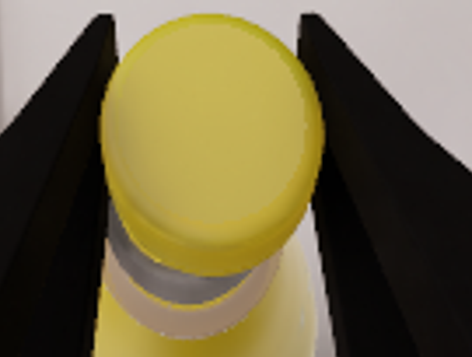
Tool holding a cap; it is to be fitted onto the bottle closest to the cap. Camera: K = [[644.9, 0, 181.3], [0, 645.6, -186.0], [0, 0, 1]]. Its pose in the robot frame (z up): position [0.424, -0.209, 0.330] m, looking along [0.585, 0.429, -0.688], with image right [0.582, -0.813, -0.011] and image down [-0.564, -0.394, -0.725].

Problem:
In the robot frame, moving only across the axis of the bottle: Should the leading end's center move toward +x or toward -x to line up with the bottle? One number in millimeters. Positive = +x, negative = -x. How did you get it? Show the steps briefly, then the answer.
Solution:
Move to the right ≈ -3.3 mm, along [0.55, -0.84, 0.00]
Move away from the viewer ≈ -3.5 mm, along [0.84, 0.55, 0.00]
x: -3.3 × 0.55 + -3.5 × 0.84 = -4.8 mm
Answer: -4.8

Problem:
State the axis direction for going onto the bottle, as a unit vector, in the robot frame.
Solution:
[0.00, 0.00, -1.00]

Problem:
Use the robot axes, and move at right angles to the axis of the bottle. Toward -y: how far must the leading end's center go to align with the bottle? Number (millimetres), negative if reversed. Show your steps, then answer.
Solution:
Move to the right ≈ -3.3 mm, along [0.55, -0.84, 0.00]
Move away from the viewer ≈ -3.5 mm, along [0.84, 0.55, 0.00]
y: -3.3 × -0.84 + -3.5 × 0.55 = 0.8 mm
Answer: -0.8

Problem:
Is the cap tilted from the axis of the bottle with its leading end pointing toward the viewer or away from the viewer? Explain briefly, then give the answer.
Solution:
If it were straight, the cap would be seen about 19° from end-on
It's seen about 15° from end-on
Its upper end leans 19 - 15 = 4° toward the viewer, so its leading end points away from the viewer
Answer: Away

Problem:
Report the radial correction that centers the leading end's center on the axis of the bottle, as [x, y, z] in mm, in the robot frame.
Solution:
[-4.7, 0.9, 0.0]

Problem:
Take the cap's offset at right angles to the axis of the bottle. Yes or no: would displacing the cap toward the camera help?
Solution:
Yes

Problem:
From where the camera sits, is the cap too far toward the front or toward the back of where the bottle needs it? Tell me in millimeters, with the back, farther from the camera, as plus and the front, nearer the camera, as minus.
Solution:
+3.5 mm

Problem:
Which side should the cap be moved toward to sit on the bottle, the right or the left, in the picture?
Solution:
left

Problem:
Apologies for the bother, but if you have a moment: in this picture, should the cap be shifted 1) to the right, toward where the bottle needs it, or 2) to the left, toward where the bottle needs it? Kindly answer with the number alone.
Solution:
2
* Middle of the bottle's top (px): [187, 183]
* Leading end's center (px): [209, 152]
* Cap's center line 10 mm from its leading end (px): [210, 132]
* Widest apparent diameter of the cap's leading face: 227 px
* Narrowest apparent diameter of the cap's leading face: 205 px
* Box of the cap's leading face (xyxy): [107, 52, 313, 277]
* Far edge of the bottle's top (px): [189, 98]
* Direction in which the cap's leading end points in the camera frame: [0.02, 0.67, 0.74]
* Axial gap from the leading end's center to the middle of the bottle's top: 3.2 mm
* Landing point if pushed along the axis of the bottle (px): [209, 160]
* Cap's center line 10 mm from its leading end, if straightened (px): [211, 126]
